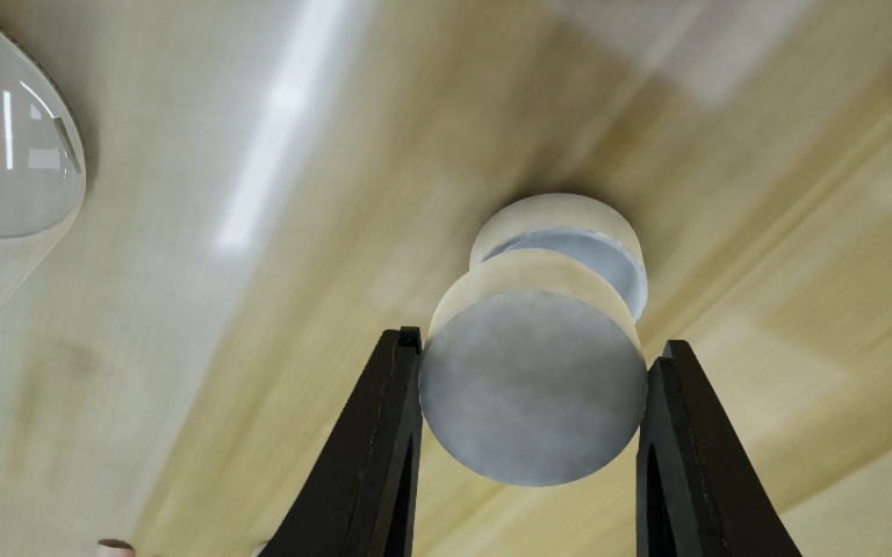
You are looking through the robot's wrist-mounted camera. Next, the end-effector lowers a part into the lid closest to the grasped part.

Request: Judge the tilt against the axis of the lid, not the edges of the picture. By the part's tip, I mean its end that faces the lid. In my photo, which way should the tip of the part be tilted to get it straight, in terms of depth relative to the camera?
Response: Toward the camera

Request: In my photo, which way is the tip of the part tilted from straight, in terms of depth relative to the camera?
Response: Away from the camera

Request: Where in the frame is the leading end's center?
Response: (531, 325)

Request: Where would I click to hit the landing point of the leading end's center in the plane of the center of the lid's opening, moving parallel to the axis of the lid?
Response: (529, 286)

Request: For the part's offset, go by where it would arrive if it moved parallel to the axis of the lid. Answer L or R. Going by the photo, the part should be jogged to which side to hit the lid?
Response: R

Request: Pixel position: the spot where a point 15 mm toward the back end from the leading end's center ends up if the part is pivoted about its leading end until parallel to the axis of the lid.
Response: (533, 391)

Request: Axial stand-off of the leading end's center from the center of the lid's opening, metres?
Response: 0.0101 m

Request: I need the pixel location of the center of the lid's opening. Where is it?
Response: (556, 298)

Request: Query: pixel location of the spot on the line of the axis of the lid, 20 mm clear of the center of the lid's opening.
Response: (562, 379)

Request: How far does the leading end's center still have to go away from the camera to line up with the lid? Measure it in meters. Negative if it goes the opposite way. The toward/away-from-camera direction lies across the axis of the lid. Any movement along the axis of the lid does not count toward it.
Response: 0.0032

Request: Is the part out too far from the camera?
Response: No

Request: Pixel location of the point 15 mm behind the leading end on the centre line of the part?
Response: (530, 366)
